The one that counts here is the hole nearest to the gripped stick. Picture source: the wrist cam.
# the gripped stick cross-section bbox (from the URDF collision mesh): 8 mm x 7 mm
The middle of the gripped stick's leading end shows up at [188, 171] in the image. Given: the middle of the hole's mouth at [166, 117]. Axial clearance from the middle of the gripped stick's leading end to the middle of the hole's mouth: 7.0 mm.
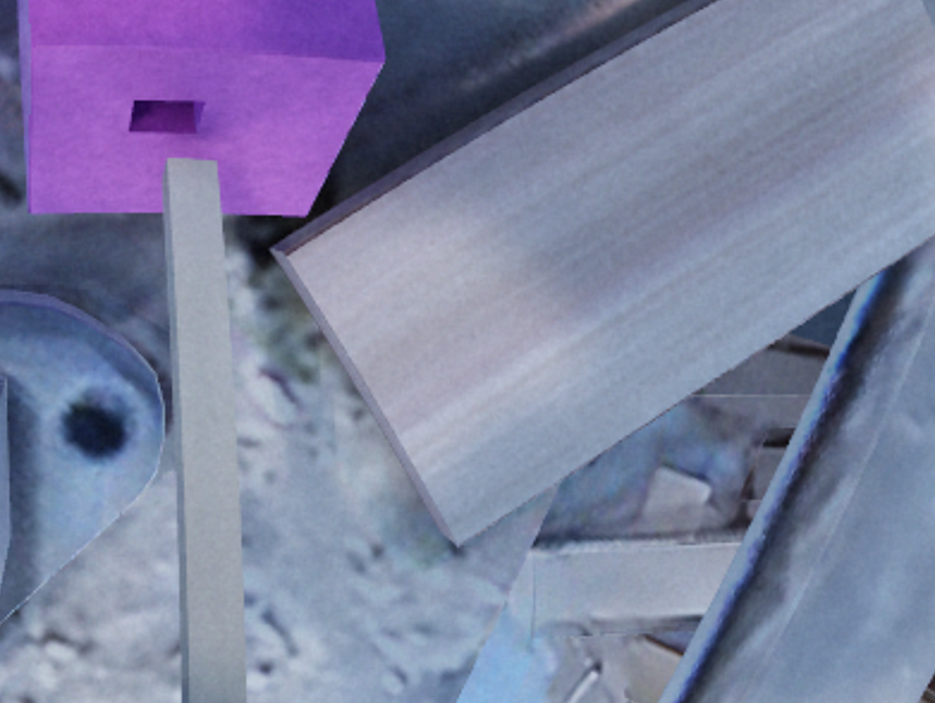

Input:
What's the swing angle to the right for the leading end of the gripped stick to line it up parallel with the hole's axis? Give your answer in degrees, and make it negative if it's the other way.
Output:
-1.2
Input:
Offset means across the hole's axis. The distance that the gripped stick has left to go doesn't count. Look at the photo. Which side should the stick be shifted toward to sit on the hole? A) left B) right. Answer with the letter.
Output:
A
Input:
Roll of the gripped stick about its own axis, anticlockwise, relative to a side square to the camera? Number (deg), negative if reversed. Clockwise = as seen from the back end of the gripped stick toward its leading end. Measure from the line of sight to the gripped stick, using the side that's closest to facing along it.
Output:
-10.9
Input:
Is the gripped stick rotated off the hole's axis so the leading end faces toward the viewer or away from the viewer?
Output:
Away
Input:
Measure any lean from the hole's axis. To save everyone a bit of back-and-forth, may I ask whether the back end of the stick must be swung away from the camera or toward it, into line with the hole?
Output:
Away
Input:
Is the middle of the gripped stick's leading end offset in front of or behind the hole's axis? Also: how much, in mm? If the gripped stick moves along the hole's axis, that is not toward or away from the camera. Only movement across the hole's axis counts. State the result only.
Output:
6.4 mm behind
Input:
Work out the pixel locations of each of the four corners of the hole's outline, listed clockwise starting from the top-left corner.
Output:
[133, 100], [205, 101], [196, 133], [128, 132]
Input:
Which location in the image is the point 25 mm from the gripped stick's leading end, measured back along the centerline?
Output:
[197, 300]
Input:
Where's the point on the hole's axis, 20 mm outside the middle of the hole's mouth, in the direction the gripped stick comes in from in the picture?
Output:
[176, 224]
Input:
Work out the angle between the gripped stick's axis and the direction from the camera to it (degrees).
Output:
54.6
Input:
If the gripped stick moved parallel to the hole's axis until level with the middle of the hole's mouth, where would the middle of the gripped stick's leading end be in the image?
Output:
[185, 135]
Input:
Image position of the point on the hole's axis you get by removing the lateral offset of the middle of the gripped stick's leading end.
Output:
[169, 153]
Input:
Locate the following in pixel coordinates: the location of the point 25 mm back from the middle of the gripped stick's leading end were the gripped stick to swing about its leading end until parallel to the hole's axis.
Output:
[201, 308]
